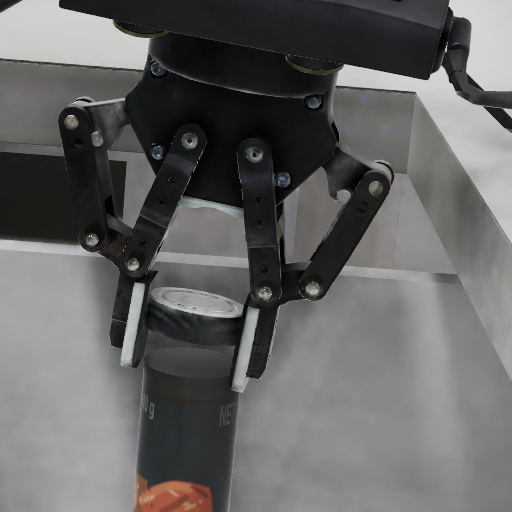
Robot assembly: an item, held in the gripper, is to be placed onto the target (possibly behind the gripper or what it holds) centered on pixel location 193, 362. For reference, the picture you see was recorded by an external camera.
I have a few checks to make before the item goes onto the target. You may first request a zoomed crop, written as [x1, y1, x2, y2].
[110, 250, 310, 450]
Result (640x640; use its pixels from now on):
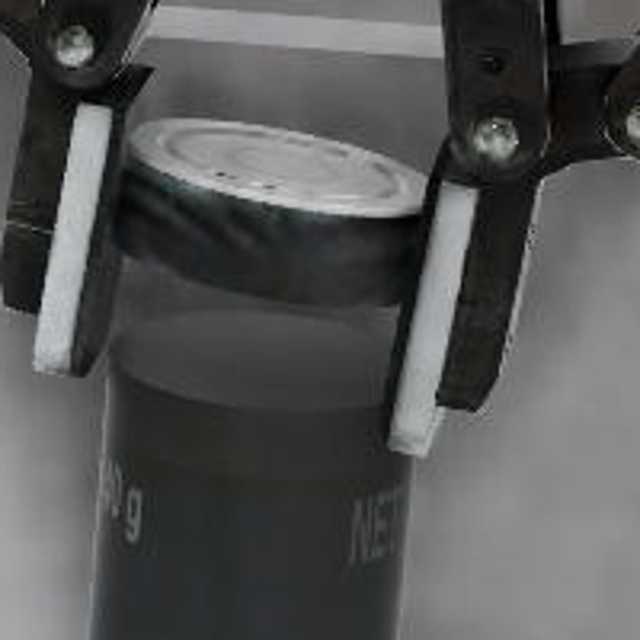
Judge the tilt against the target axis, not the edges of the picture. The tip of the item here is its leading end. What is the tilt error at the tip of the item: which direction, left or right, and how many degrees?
Left, 6°
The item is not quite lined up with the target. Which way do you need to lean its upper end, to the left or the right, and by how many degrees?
To the left, 6°
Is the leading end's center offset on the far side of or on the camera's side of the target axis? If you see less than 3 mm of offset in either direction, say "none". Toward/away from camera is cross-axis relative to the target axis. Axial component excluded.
none
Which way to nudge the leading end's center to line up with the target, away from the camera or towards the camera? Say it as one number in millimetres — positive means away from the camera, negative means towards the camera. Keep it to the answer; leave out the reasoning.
1.1
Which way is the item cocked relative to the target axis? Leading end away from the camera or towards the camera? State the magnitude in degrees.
towards, 4°
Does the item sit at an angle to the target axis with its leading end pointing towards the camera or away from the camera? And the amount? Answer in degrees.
towards, 4°
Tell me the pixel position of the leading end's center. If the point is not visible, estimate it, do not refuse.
[263, 261]
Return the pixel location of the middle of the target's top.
[266, 359]
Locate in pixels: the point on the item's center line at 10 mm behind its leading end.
[278, 185]
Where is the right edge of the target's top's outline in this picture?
[425, 373]
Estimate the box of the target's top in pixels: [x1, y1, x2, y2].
[108, 310, 425, 411]
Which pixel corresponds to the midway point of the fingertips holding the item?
[236, 405]
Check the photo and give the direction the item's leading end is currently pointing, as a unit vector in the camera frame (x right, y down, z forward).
[-0.19, 0.96, 0.19]
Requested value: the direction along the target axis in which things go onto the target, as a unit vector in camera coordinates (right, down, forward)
[-0.09, 0.96, 0.26]
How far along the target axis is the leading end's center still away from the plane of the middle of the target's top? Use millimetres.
13.3 mm
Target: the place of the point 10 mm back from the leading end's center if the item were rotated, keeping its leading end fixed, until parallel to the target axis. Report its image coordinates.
[270, 185]
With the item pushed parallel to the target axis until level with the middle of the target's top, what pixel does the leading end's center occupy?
[255, 361]
